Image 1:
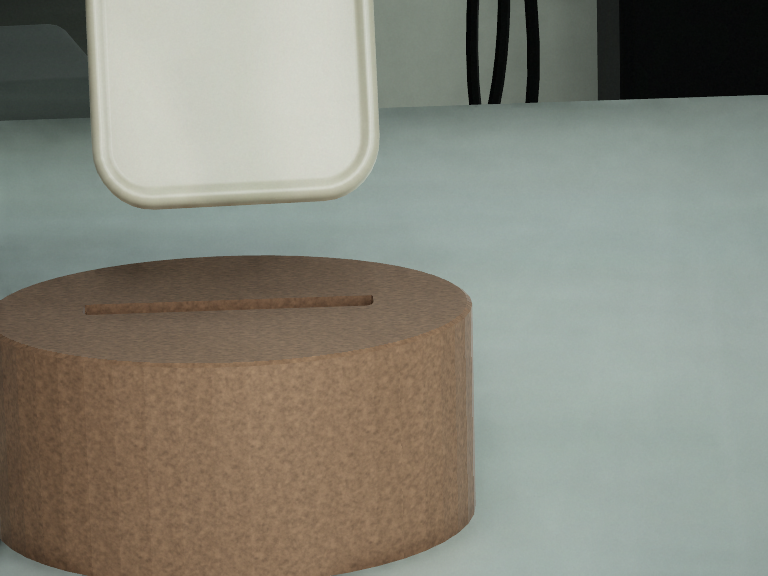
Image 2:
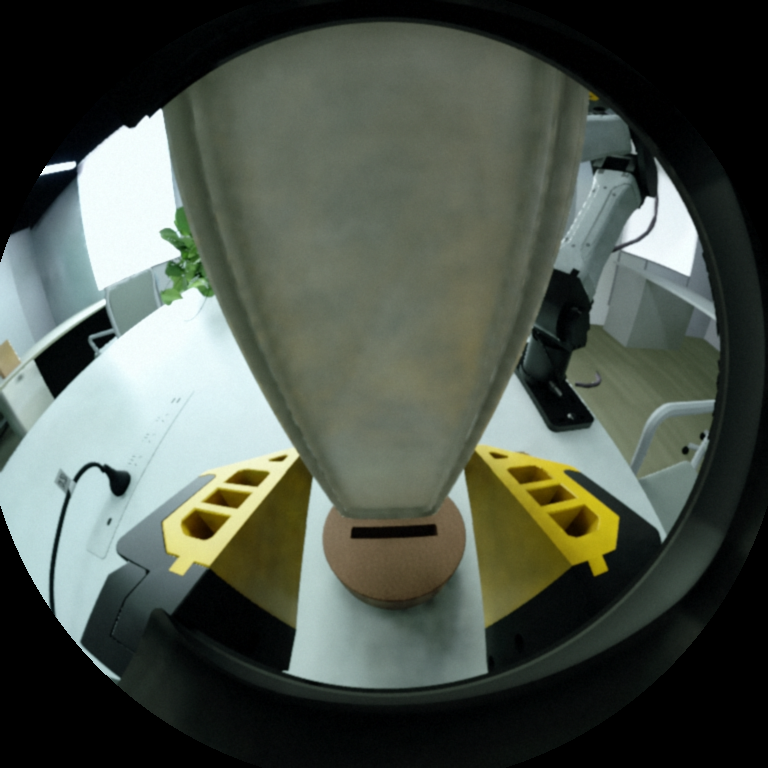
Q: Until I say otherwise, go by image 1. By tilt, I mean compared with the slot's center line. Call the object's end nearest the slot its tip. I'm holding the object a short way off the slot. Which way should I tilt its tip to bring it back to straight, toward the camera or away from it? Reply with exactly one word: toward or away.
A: away
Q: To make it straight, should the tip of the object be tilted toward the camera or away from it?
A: The tip should be tilted 14° away from the camera.
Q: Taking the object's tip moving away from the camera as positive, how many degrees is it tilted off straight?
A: -14°
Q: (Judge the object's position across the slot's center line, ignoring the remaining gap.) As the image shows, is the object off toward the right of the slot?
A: Yes
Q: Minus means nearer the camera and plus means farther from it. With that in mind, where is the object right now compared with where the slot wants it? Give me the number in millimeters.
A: -4 mm
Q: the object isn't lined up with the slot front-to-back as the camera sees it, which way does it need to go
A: back, away from the camera
